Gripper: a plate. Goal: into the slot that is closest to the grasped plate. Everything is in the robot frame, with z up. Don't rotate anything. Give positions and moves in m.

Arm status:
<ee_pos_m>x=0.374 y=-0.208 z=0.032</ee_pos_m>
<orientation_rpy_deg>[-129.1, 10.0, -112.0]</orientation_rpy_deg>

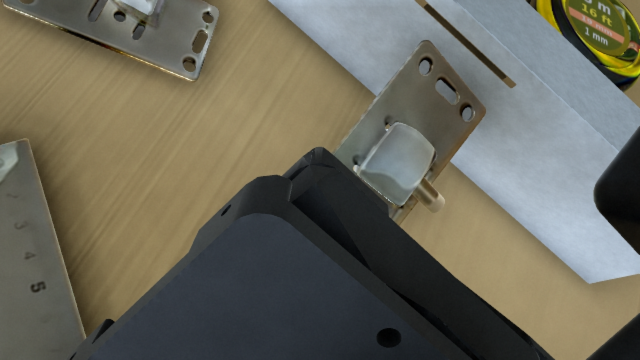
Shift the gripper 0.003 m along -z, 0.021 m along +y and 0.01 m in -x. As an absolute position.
x=0.364 y=-0.187 z=0.029
